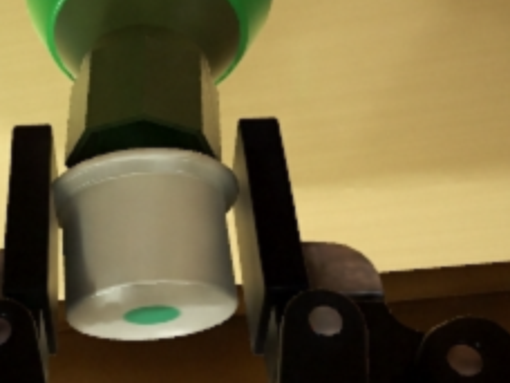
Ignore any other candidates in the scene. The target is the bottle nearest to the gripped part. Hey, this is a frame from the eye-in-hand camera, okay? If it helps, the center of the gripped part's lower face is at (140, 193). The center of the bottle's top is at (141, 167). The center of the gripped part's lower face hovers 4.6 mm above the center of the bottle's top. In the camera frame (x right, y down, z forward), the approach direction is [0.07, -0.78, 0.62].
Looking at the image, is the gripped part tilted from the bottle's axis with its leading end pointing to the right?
No

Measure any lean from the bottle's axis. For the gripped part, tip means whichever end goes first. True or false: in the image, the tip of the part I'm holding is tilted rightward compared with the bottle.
False

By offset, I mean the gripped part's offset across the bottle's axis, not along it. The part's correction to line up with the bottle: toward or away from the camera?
Toward

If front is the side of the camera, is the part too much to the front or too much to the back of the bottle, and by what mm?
Too much to the back, 2 mm.

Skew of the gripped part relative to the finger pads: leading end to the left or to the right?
Left

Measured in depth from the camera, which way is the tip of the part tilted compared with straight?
Toward the camera

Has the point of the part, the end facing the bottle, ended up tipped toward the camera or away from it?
Toward the camera
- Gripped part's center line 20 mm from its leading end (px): (150, 296)
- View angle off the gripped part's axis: 64.1°
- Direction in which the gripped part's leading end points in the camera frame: [-0.05, -0.88, 0.48]
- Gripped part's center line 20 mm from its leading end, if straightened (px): (138, 287)
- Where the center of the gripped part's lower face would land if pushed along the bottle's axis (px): (141, 174)
